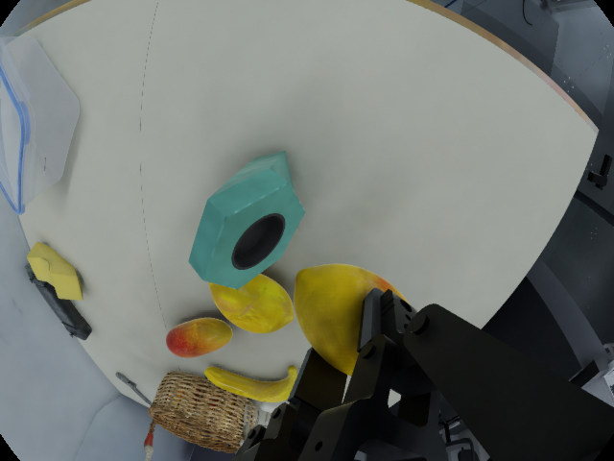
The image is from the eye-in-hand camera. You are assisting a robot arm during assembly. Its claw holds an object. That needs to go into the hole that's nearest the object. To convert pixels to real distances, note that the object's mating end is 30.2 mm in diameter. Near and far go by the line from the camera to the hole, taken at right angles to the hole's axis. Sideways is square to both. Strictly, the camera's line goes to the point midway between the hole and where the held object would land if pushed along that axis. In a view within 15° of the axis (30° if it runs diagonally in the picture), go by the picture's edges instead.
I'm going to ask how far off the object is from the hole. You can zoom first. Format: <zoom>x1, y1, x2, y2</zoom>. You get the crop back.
<zoom>200, 160, 410, 370</zoom>
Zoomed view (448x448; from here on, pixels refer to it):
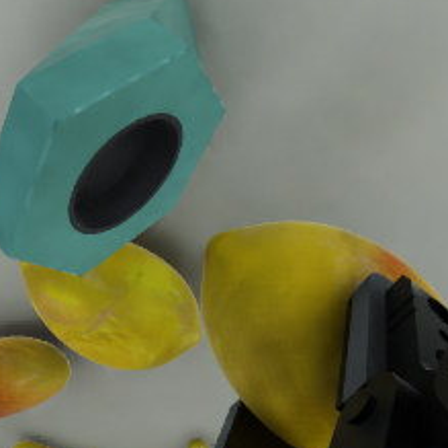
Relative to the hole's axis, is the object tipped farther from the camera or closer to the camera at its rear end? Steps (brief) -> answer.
If it were straight, the object would be seen about 73° from end-on
It's seen about 81° from end-on
Its rear end leans 81 - 73 = 8° farther from the camera, so its leading end points closer to the camera
So: farther
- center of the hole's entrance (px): (128, 176)
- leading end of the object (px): (210, 238)
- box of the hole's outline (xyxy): [74, 119, 177, 229]
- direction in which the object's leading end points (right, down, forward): [-0.75, -0.62, 0.24]
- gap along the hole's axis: 28.3 mm
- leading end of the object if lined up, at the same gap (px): (204, 246)
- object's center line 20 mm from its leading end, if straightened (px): (272, 293)
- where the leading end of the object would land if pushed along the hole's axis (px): (133, 169)
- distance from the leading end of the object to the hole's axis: 2.3 mm
